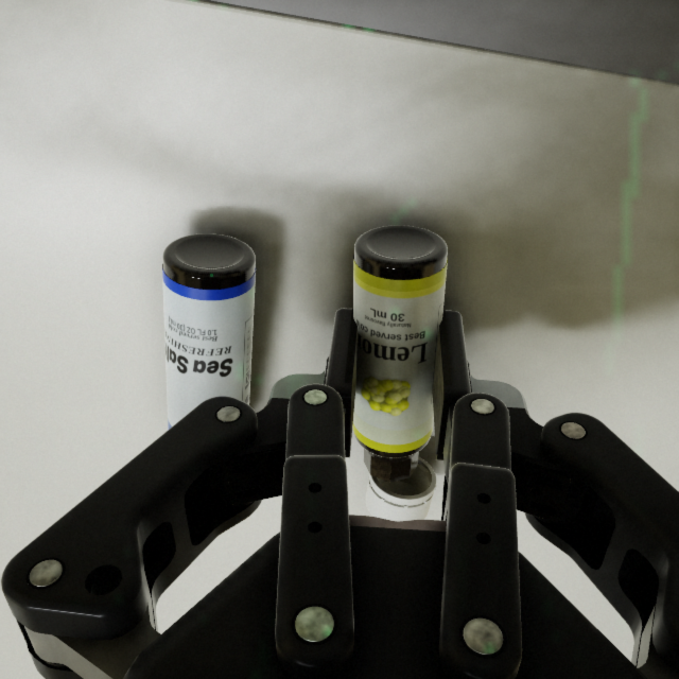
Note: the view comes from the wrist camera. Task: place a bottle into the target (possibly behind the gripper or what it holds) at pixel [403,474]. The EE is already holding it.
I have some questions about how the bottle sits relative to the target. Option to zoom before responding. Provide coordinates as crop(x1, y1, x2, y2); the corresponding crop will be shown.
crop(260, 300, 470, 510)
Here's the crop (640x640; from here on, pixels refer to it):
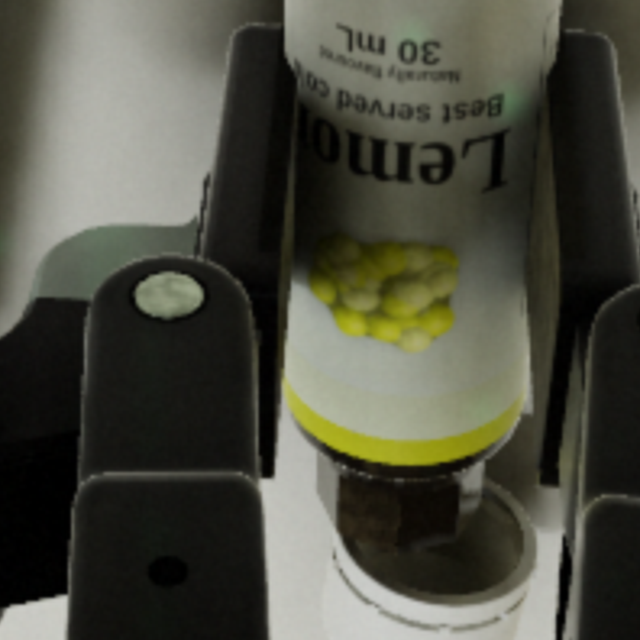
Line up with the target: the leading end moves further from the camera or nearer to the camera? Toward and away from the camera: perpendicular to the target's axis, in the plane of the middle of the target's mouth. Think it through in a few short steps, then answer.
Leading end at (398, 495), target at (437, 530)
Gap along the axis ≈ 2.4 mm
Pushed straight in, it lands at (394, 511)
Its miss has a component of 8.1 px further from the camera
Scale that way ≈ 6.91 px/mm
Offset = 8.1 / 6.91 = 1.2 mm
Answer: Nearer
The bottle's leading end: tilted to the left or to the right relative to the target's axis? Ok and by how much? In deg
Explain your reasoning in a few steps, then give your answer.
Leading end at (398, 495)
50 mm back along its center line: (417, 77)
If it were straight, that would be at (482, 82)
The difference has a component of 64.7 px to the left
At about 11.42 px/mm, that's 64.7 / 11.42 = 5.7 mm
Its rear end leans asin(5.7 / 50) = 7° that way, so its leading end points to the right
Answer: Right, 7°
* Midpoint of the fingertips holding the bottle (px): (415, 111)
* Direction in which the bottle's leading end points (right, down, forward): [0.01, 0.83, 0.55]
